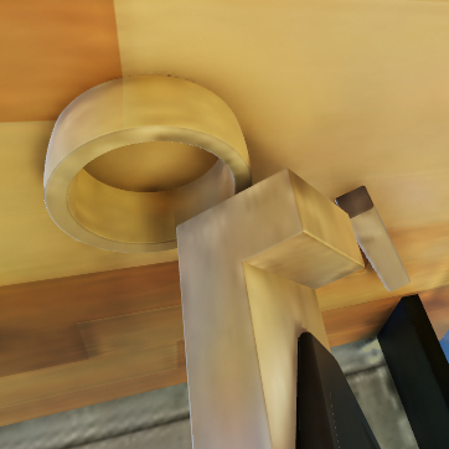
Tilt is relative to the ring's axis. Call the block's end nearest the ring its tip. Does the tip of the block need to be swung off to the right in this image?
No.
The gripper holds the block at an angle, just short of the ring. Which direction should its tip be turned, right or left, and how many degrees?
Left, 2 degrees
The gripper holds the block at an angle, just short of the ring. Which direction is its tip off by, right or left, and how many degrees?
Right, 2 degrees
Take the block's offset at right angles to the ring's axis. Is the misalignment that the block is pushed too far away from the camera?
Yes
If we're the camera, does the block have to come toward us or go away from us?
toward us
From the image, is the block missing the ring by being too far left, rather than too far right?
No
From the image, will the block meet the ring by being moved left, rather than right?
Yes
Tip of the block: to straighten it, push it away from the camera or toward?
Away
